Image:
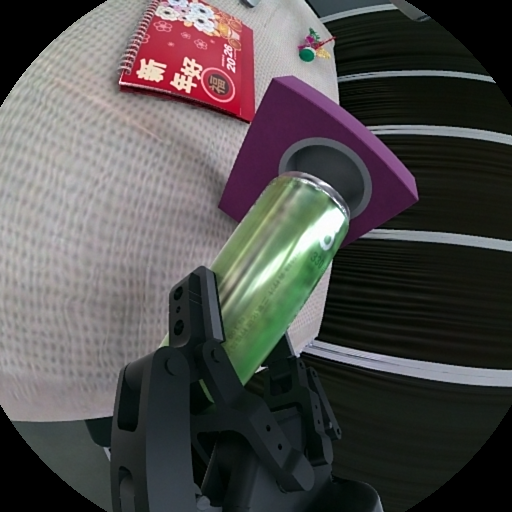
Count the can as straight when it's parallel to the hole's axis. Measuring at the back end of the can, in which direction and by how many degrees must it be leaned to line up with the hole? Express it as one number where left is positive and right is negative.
-3°

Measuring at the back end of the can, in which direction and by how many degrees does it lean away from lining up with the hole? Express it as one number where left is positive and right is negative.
+3°

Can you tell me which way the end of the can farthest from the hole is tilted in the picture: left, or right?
Left

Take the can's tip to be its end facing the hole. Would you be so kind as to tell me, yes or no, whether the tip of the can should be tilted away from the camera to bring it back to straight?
Yes
